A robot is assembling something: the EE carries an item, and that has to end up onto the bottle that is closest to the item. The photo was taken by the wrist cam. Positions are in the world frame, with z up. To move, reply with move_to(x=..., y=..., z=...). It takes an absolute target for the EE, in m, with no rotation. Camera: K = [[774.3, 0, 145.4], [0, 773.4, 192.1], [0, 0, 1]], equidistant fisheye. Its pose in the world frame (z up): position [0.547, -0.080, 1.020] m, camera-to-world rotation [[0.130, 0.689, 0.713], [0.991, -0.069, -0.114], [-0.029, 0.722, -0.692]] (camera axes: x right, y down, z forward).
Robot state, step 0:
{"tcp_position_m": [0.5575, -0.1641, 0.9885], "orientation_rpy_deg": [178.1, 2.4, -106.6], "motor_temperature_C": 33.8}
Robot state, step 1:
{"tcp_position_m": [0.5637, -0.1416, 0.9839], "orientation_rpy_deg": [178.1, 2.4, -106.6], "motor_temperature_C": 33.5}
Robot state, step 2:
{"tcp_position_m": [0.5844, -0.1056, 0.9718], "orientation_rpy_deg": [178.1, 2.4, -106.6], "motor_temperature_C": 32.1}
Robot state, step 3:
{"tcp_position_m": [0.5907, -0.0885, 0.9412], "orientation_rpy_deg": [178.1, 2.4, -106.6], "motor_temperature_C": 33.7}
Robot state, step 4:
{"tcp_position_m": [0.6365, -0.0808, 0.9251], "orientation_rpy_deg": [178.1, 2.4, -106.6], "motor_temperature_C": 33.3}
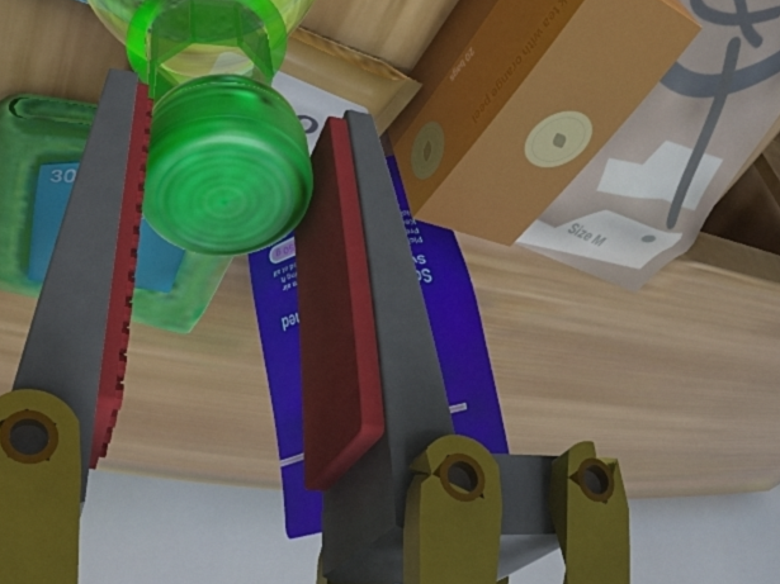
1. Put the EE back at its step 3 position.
move_to(x=0.5907, y=-0.0885, z=0.9412)

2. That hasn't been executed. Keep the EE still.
move_to(x=0.6365, y=-0.0808, z=0.9251)
